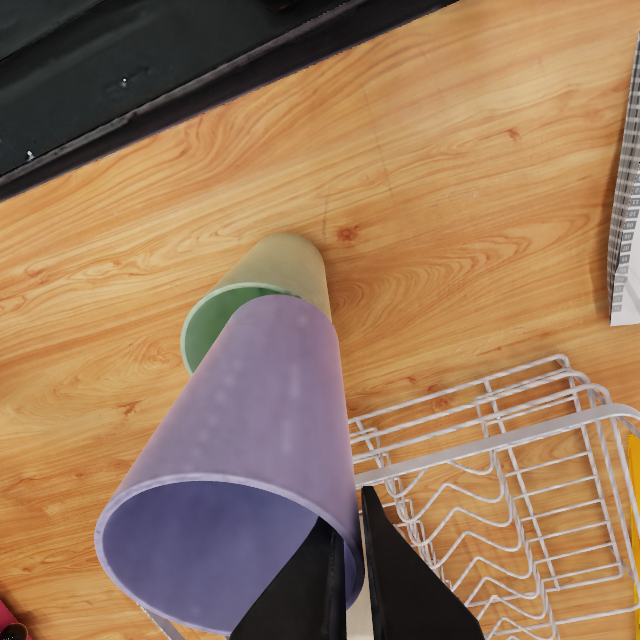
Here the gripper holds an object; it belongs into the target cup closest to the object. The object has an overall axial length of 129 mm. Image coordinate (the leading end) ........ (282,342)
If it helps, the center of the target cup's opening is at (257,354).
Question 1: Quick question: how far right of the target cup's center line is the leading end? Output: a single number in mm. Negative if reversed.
+11.1
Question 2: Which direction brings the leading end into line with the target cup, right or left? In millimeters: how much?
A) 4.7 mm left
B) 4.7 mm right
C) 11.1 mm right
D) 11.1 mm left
D
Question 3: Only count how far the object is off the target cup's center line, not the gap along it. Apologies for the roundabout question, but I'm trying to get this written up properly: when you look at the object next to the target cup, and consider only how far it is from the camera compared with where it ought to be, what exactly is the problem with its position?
It's too close to the camera
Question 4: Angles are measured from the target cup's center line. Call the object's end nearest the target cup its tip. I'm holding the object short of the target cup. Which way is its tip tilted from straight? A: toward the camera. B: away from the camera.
A
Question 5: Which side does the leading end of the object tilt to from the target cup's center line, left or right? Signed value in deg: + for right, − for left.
-1
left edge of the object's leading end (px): (227,326)
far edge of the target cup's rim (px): (240,409)
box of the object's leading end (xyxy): [226, 292, 338, 385]
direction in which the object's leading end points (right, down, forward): [0.07, -0.53, 0.84]
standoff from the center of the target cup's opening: 7.9 mm
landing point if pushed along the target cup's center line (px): (283,335)
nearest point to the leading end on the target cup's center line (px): (254,361)
